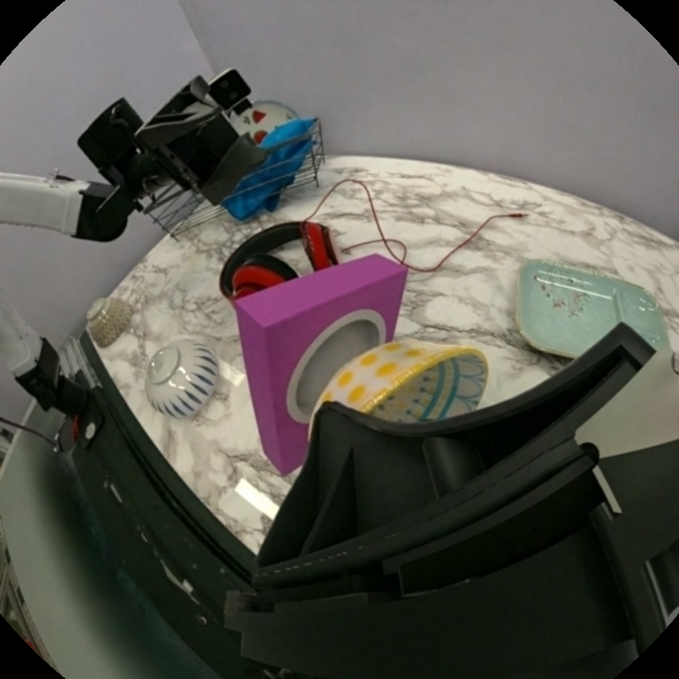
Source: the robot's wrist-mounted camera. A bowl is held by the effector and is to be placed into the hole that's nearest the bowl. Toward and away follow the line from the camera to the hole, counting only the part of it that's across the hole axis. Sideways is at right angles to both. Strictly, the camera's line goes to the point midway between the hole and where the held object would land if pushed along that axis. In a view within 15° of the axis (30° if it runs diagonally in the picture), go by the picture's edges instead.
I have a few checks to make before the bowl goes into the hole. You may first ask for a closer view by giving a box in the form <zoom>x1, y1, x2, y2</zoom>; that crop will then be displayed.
<zoom>250, 260, 430, 440</zoom>
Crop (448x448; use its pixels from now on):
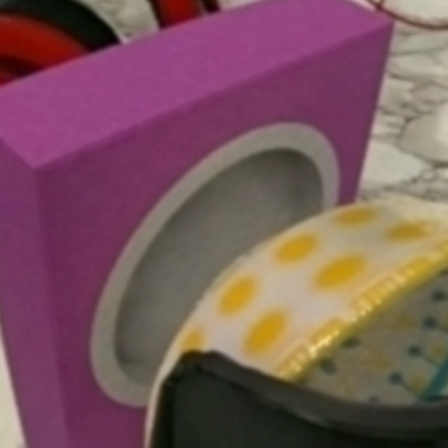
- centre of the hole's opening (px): (227, 275)
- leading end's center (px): (272, 312)
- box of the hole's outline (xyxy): [113, 148, 323, 386]
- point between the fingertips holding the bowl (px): (247, 346)
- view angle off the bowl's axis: 55.3°
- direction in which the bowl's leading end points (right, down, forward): [-0.51, -0.52, 0.69]
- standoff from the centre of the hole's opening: 17 mm
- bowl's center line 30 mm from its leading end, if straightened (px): (361, 381)
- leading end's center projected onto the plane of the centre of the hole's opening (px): (226, 275)
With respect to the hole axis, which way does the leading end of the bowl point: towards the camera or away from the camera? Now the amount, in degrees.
away, 11.0°
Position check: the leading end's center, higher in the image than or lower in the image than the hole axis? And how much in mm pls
0 mm
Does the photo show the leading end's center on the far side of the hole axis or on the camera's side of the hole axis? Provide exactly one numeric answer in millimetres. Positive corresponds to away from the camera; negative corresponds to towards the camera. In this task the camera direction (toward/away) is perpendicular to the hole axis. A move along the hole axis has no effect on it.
0
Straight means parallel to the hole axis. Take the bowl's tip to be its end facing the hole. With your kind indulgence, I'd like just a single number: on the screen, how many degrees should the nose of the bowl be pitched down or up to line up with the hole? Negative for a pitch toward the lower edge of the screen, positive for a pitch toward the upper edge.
-8.0°
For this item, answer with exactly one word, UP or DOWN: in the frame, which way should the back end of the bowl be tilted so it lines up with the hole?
UP
